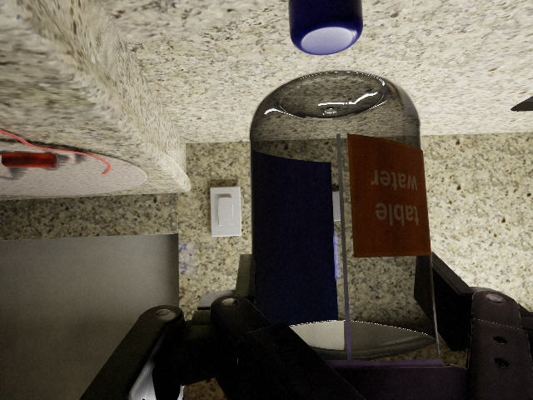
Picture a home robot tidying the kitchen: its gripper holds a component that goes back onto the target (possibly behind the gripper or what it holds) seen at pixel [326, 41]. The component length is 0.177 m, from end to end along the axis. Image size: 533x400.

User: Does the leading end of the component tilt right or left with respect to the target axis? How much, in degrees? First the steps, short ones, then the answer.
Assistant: Leading end at (330, 97)
50 mm back along its center line: (335, 214)
If it were straight, that would be at (338, 214)
The difference has a component of 2.7 px left
At about 2.5 px/mm, that's 2.7 / 2.5 = 1.1 mm
Its rear end leans asin(1.1 / 50) = 1° that way, so its leading end points right
So: 1° right

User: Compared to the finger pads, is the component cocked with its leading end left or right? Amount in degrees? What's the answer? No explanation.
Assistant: 0°

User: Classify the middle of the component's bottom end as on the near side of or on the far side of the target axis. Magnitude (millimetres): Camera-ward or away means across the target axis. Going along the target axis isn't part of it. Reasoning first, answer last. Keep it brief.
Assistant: Leading end at (330, 97), target at (326, 41)
Gap along the axis ≈ 22.8 mm
Pushed straight on, it lands at (326, 46)
Its miss has a component of 5.0 px to the far side
Scale that way ≈ 1.22 px/mm
Offset = 5.0 / 1.22 = 4.1 mm
So: 4.1 mm to the far side

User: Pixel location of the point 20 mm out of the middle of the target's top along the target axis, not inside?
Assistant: (329, 86)

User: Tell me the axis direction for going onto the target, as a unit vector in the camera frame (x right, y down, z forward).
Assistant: [-0.04, -0.99, 0.14]

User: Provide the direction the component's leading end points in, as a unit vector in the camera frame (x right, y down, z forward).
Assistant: [-0.02, -0.99, 0.14]
